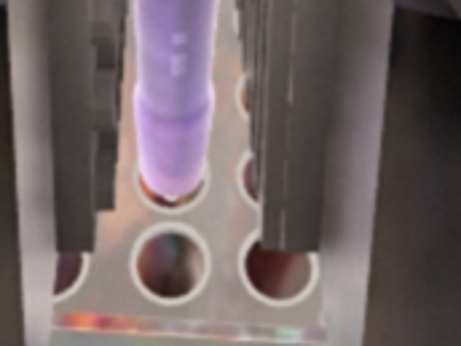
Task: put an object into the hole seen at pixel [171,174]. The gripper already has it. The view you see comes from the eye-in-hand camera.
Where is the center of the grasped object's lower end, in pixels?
[171, 197]
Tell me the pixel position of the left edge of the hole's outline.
[138, 173]
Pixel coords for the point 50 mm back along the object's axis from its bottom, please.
[174, 79]
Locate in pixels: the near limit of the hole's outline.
[170, 207]
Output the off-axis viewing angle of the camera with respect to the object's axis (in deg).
17.6 degrees
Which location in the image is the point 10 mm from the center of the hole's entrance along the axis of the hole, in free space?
[172, 155]
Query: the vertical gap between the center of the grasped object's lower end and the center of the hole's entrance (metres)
0.005 m
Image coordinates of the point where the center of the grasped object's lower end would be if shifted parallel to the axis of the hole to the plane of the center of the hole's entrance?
[171, 205]
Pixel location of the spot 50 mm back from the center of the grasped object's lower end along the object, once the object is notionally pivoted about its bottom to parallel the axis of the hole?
[175, 81]
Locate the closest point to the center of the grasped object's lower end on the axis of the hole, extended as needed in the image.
[171, 165]
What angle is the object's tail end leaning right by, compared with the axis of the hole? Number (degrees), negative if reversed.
-0.1
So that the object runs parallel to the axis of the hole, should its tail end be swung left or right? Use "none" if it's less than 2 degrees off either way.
none
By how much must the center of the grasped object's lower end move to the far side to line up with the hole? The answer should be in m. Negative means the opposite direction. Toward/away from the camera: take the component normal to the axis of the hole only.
0.005
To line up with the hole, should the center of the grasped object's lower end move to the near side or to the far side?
far side
